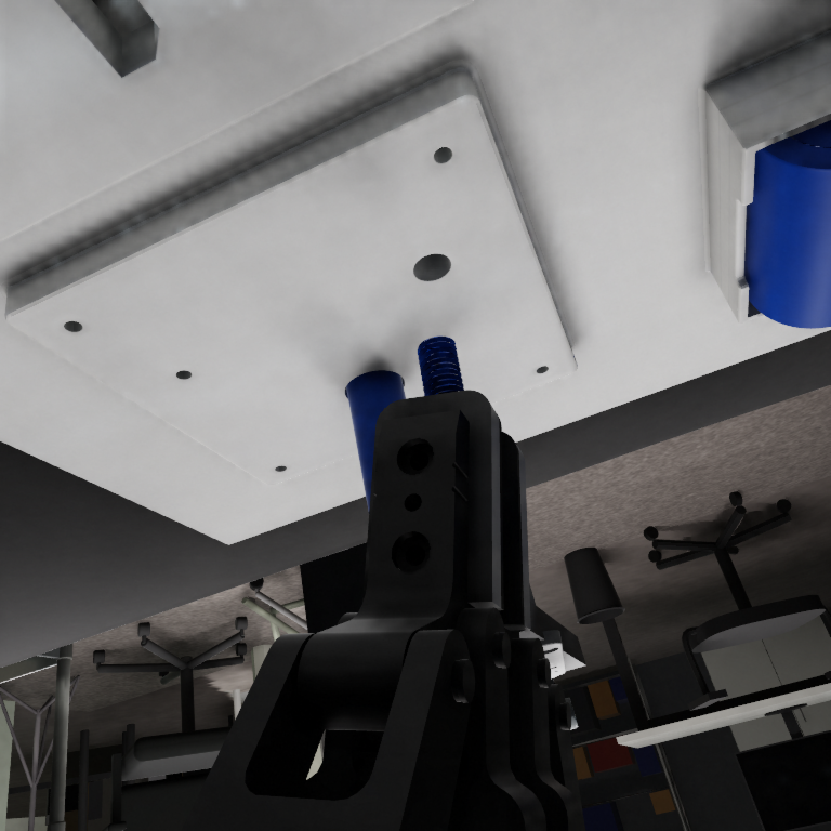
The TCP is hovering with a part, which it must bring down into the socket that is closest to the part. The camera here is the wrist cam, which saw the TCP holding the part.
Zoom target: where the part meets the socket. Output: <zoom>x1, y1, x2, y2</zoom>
<zoom>300, 220, 540, 460</zoom>
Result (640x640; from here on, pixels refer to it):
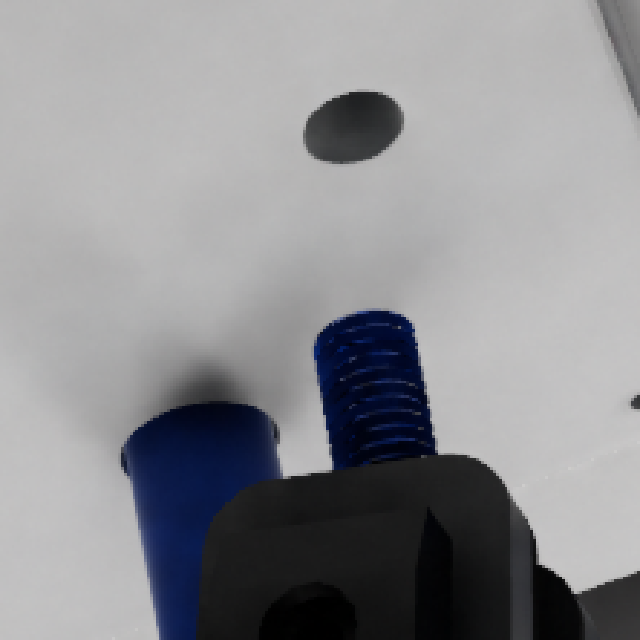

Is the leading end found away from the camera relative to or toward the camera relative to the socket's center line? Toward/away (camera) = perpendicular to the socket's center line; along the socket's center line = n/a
Toward

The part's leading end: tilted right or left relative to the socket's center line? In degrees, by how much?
Right, 4.0°

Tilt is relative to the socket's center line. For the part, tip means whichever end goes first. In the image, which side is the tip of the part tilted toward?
Right
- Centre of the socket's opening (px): (353, 129)
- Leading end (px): (363, 336)
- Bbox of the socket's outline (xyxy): [304, 93, 402, 163]
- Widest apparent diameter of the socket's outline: 100 px
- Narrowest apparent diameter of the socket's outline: 67 px
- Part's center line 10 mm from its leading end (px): (382, 445)
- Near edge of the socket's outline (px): (344, 95)
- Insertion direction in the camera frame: [-0.20, -0.84, 0.50]
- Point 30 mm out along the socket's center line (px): (431, 406)
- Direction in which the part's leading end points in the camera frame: [-0.13, -0.87, 0.48]
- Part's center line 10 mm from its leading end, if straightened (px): (391, 442)
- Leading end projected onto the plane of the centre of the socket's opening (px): (296, 87)
